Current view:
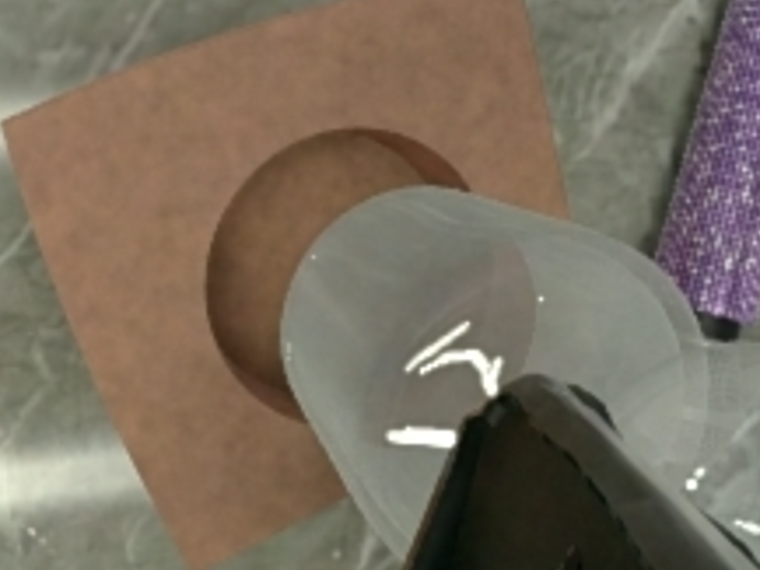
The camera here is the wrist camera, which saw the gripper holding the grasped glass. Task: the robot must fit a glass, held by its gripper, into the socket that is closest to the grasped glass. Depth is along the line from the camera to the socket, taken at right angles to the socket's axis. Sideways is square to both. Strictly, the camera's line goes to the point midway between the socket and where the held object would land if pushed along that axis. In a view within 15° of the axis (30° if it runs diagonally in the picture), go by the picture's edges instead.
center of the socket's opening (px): [355, 280]
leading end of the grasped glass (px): [418, 326]
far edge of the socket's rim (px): [473, 344]
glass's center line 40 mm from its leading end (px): [483, 376]
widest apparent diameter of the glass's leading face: 280 px
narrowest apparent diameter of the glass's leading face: 251 px
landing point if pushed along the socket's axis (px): [413, 323]

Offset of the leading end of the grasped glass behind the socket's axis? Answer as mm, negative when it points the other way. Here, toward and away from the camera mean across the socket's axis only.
18.5

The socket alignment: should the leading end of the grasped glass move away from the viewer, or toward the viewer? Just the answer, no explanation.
toward

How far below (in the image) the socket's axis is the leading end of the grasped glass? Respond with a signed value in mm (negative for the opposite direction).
2.5

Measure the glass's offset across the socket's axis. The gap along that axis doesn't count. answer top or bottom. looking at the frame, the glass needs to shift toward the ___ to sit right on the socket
top

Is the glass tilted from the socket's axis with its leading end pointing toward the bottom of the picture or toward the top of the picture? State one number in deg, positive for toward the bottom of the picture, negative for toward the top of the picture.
-3.5
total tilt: 3.5°
